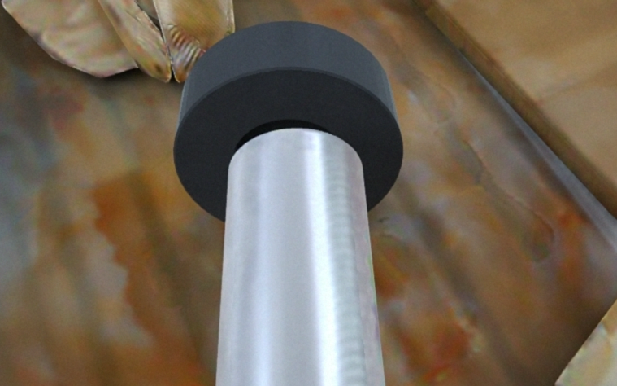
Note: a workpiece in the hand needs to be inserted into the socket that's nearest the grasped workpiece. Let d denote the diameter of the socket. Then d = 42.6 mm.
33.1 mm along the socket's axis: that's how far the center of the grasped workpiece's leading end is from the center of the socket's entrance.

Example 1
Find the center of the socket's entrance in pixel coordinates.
(289, 163)
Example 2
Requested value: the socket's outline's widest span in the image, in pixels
113
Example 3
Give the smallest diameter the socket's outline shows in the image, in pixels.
83
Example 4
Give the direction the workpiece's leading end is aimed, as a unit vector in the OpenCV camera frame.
[-0.03, -0.81, 0.59]
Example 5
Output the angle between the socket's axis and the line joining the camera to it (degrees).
43
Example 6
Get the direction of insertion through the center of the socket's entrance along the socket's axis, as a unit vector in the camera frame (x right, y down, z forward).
[-0.03, -0.72, 0.69]
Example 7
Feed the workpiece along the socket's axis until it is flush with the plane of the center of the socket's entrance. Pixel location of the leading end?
(293, 104)
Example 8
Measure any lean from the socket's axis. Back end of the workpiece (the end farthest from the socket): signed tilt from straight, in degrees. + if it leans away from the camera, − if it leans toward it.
8°
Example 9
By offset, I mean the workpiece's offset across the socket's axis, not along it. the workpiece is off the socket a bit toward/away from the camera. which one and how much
toward, 28 mm
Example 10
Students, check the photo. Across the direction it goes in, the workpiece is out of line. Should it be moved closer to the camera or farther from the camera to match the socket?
Farther
